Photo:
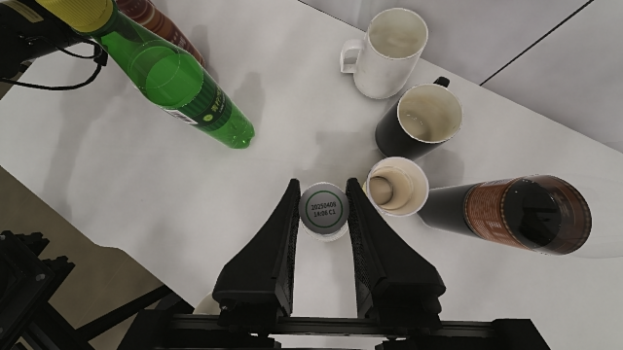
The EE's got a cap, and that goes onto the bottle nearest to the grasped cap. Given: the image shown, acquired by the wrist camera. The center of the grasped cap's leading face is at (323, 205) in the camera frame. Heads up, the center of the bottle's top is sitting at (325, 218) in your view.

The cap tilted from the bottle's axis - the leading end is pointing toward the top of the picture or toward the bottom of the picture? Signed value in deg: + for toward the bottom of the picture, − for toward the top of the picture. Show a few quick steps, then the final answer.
Leading end at (323, 205)
10 mm back along its center line: (323, 207)
If it were straight, that would be at (323, 205)
The difference has a component of 2.5 px toward the bottom of the picture
At about 1.65 px/mm, that's 2.5 / 1.65 = 1.5 mm
Its tail end leans asin(1.5 / 10) = 9° that way, so its leading end points toward the top of the picture
Answer: -9
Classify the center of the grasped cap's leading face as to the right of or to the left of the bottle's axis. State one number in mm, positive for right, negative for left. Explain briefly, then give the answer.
Leading end at (323, 205), bottle at (325, 218)
Gap along the axis ≈ 19.4 mm
Pushed straight on, it lands at (323, 205)
Its miss has a component of 1.9 px left
Scale that way ≈ 1.31 px/mm
Offset = 1.9 / 1.31 = 1.5 mm
Answer: -1.5
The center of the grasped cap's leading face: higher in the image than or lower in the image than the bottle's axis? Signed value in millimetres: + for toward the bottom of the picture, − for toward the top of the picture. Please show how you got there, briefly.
Leading end at (323, 205), bottle at (325, 218)
Gap along the axis ≈ 19.4 mm
Pushed straight on, it lands at (323, 205)
Its miss has a component of 13.4 px toward the top of the picture
Scale that way ≈ 1.33 px/mm
Offset = 13.4 / 1.33 = 10.1 mm
Answer: -10.1
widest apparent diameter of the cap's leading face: 47 px
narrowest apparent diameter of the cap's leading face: 46 px
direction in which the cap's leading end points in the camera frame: [0.03, 0.00, 1.00]
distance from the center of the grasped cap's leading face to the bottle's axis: 10.2 mm
